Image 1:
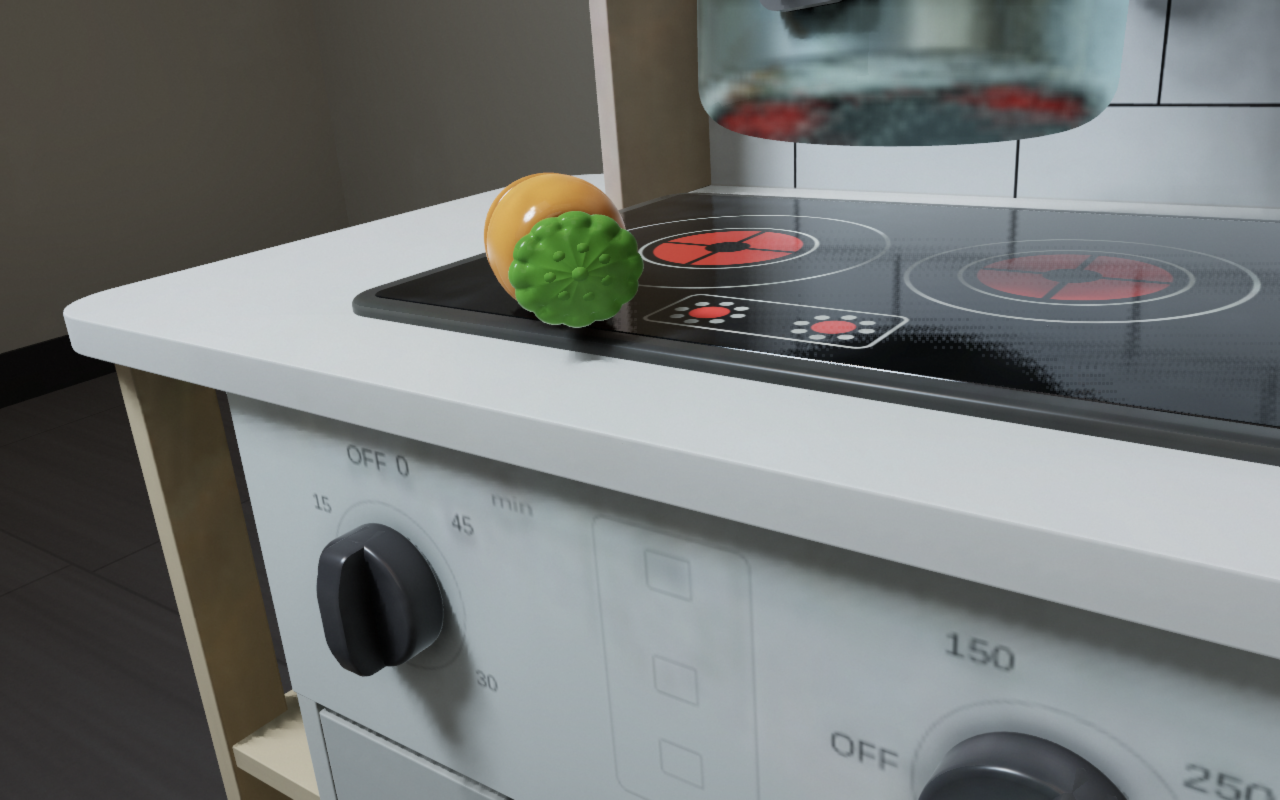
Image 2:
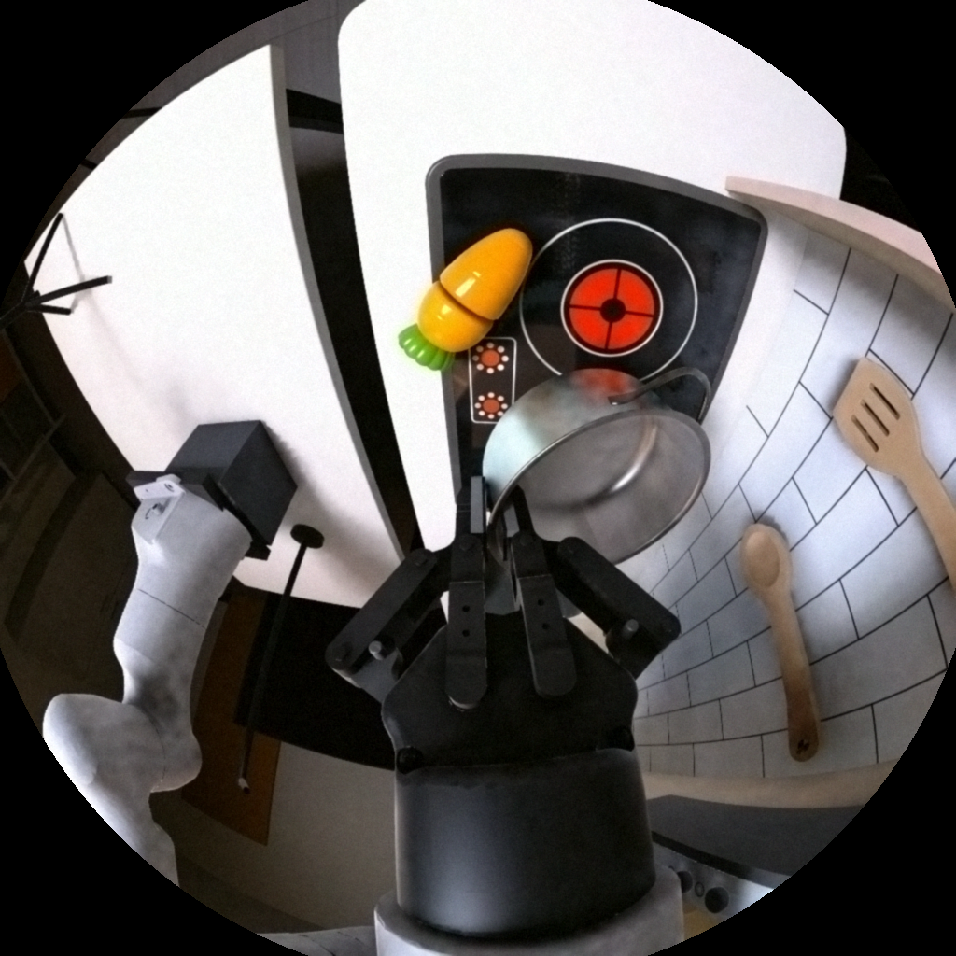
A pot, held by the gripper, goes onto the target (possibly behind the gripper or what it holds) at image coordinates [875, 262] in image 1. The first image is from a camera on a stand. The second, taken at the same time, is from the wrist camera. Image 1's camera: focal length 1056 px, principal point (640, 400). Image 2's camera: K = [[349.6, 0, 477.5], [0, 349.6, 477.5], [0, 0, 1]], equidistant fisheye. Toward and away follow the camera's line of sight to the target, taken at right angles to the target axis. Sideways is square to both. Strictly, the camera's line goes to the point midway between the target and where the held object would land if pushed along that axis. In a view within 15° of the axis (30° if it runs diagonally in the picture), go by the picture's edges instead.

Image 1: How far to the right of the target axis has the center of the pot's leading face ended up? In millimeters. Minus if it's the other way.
5.6
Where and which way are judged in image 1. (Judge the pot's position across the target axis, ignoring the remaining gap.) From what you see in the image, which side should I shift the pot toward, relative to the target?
The left
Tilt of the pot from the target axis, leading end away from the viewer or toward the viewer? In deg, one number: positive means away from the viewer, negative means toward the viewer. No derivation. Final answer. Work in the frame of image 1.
-14
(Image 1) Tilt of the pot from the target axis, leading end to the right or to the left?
left
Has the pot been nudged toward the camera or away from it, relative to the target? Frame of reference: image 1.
Toward it
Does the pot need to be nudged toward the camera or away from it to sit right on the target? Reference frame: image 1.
Away from it
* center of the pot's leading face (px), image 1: (897, 128)
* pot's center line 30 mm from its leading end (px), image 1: (903, 14)
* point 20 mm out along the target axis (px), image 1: (876, 197)
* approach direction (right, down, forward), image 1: [0.07, 0.93, 0.35]
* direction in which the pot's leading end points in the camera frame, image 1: [-0.02, 0.99, 0.13]
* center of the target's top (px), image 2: (590, 389)
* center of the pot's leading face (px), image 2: (572, 447)
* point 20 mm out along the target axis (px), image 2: (596, 407)
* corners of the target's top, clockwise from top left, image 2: (438, 169), (764, 223), (650, 513), (463, 507)
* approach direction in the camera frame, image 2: [0.07, -0.74, 0.66]
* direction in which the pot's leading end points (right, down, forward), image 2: [-0.17, -0.69, 0.70]
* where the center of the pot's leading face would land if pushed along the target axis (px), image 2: (564, 403)
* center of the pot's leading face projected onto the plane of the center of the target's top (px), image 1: (895, 278)
